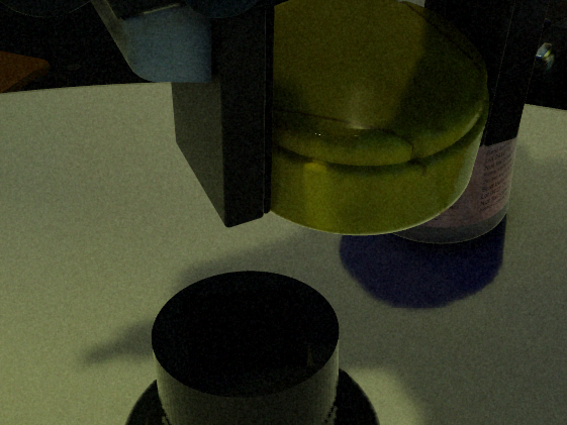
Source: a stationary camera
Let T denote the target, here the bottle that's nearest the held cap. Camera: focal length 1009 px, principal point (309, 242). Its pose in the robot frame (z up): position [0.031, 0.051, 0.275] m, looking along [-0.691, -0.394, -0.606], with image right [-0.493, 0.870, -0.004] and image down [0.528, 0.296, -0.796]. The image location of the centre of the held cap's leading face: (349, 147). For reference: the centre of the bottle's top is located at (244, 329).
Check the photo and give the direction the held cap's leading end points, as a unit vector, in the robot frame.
[-0.10, -0.12, -0.99]
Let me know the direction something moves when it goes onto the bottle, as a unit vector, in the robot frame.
[0.00, 0.00, -1.00]
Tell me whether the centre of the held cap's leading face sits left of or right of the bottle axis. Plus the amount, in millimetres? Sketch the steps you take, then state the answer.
Leading end at (349, 147), bottle at (244, 329)
Gap along the axis ≈ 32.2 mm
Pushed straight on, it lands at (345, 299)
Its miss has a component of 101.5 px right
Scale that way ≈ 5.66 px/mm
Offset = 101.5 / 5.66 = 17.9 mm
Answer: Right, 17.9 mm
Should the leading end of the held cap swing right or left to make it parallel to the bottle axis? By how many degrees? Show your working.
Leading end at (349, 147)
10 mm back along its center line: (354, 97)
If it were straight, that would be at (350, 92)
The difference has a component of 3.2 px right
At about 6.5 px/mm, that's 3.2 / 6.5 = 0.5 mm
Its upper end leans asin(0.5 / 10) = 3° that way, so its leading end points left
Answer: Right, 3°
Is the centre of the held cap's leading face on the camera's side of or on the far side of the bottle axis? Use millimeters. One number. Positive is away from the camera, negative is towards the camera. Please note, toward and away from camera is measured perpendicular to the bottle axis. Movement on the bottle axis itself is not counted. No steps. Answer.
7.4
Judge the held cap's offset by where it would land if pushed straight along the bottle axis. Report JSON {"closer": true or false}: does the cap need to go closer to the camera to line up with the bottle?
{"closer": true}
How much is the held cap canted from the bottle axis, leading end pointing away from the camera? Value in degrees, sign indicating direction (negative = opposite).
9
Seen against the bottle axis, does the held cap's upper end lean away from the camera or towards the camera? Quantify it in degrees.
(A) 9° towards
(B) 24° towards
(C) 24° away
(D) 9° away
A
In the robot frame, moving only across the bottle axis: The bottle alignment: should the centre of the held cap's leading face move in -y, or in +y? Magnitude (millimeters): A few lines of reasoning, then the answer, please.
Move right ≈ -17.9 mm, along [-0.51, 0.86, 0.00]
Move away from the camera ≈ -7.4 mm, along [-0.86, -0.51, 0.00]
y: -17.9 × 0.86 + -7.4 × -0.51 = -11.6 mm
Answer: -y, 11.6 mm
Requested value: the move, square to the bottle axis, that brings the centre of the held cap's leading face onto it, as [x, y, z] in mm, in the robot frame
[15.5, -11.6, 0.0]
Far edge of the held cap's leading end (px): (344, 73)
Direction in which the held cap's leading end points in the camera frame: [-0.05, 0.70, 0.72]
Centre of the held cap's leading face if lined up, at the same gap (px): (236, 174)
